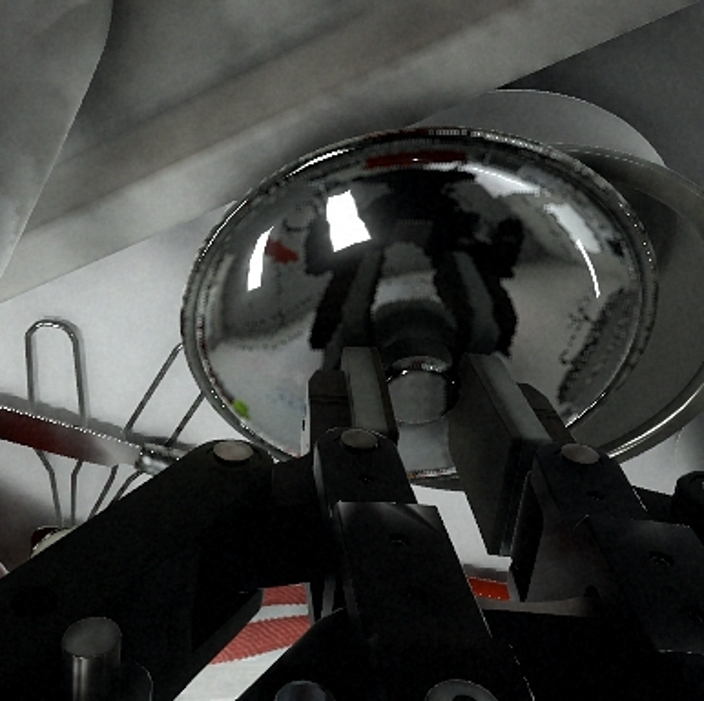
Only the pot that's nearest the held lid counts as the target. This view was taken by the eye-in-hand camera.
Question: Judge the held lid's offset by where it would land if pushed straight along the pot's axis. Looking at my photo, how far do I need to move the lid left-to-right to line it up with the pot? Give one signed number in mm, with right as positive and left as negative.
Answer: +18.1 mm

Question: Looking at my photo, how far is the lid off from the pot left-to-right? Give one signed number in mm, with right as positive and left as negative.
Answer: -18.1 mm

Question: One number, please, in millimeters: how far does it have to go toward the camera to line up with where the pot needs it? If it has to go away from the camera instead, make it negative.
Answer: -12.8 mm

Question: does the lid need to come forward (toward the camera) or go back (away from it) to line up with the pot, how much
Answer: back, 12.8 mm

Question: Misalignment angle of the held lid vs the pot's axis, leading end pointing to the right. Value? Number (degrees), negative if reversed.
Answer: -1

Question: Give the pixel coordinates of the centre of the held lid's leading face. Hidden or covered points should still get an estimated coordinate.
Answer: (409, 330)

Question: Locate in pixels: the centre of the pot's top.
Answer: (502, 353)

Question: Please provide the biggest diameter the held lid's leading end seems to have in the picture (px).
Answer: 477 px

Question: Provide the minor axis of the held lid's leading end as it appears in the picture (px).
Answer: 349 px

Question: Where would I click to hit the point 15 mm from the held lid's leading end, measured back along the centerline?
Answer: (416, 382)

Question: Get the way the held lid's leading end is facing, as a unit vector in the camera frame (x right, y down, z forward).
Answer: [0.06, -0.69, 0.72]

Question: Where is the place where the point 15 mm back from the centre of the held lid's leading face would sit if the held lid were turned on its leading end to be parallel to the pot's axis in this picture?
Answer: (414, 382)

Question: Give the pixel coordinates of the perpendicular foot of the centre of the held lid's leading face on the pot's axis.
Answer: (504, 362)

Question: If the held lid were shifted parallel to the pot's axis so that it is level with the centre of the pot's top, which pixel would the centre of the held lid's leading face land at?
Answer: (408, 322)

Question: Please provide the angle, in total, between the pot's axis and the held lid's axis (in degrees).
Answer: 1°
